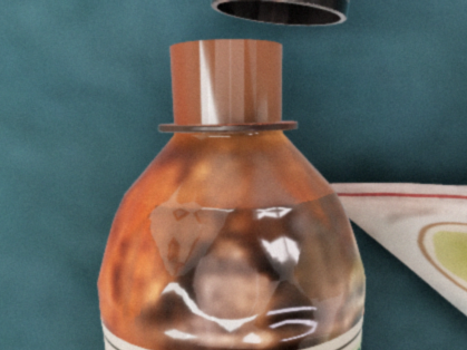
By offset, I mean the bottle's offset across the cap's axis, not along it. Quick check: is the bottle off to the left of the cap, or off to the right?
It's off to the left.
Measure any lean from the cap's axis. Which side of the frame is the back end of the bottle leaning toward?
Right
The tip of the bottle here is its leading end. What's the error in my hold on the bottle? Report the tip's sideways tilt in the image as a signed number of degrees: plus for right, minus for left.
-6.7°
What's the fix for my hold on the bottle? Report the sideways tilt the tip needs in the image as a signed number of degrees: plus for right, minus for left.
6.7°
